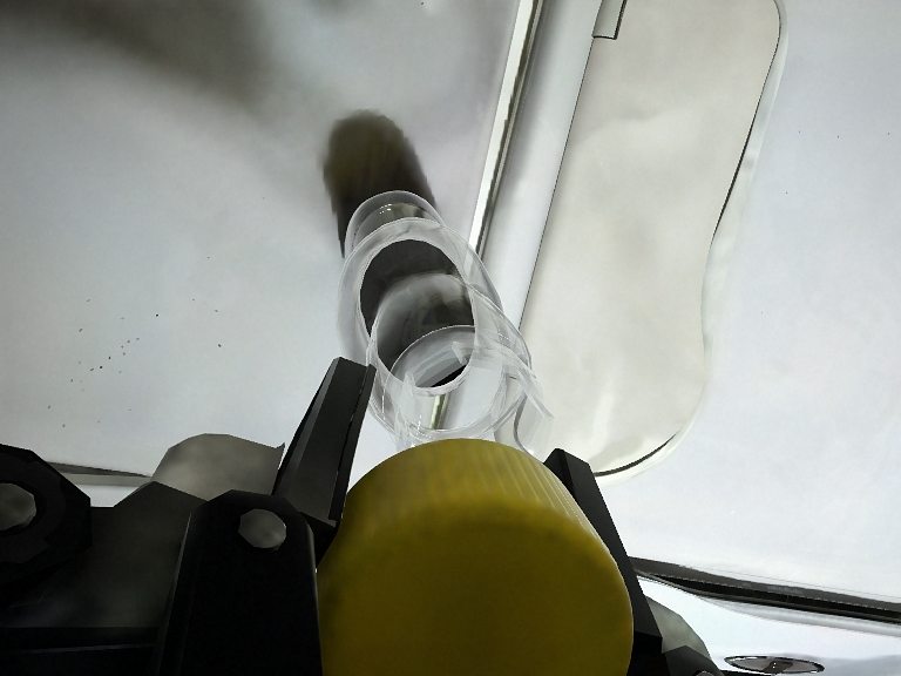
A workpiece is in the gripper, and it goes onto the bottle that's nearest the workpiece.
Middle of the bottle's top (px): (476, 434)
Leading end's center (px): (455, 564)
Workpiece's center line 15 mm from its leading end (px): (475, 649)
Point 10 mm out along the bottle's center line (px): (486, 456)
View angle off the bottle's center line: 23.4°
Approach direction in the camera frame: [-0.13, -0.20, 0.97]
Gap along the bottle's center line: 30 mm
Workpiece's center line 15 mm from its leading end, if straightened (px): (474, 649)
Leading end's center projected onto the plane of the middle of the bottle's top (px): (432, 465)
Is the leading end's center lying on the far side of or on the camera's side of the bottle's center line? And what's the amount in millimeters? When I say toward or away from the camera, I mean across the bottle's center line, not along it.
Far side, 3 mm
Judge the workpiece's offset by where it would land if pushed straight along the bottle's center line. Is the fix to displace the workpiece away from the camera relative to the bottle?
No
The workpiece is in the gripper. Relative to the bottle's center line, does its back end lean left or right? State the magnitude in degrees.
Right, 0.4°
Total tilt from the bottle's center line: 0.4°
